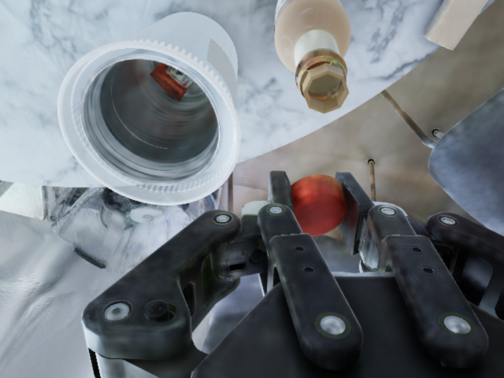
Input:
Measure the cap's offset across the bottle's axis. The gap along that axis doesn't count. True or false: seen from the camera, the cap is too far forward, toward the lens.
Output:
False
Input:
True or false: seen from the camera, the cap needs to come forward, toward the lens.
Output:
True
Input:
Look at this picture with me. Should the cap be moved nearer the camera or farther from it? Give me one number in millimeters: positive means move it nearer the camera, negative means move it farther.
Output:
+29 mm
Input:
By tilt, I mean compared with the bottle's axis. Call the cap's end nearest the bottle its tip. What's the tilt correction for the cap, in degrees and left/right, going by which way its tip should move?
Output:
6° right
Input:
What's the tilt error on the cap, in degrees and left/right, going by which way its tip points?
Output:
6° left
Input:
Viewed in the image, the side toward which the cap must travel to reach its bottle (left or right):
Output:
Right
